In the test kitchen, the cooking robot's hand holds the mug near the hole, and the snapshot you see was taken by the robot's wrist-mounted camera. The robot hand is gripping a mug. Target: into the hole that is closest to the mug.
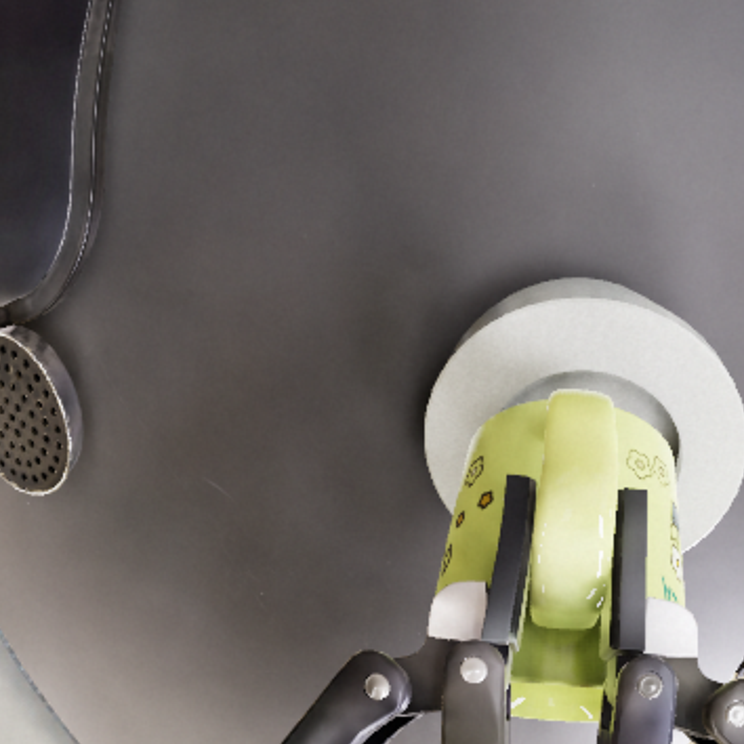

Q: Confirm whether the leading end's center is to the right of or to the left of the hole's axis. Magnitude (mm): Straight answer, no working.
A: Left, 5.6 mm
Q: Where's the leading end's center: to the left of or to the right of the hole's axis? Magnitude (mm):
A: Left, 5.6 mm
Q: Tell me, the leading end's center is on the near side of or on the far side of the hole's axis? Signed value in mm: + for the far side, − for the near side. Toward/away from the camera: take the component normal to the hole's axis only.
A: -8.3
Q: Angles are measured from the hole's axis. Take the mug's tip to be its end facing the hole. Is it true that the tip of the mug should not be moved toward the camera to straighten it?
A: Yes
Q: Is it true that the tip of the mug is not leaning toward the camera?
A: No
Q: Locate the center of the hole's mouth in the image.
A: (584, 462)
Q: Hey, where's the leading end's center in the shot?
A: (570, 466)
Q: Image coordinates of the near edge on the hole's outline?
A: (593, 370)
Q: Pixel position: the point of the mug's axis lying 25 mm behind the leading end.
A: (566, 520)
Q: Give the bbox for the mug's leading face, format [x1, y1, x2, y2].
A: [470, 397, 673, 516]
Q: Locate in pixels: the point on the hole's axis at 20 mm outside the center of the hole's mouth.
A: (582, 487)
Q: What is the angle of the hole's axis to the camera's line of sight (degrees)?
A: 32°
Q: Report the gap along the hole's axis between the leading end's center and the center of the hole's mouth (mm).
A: 17.8 mm
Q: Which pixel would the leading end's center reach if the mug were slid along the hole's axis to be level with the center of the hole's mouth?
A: (573, 444)
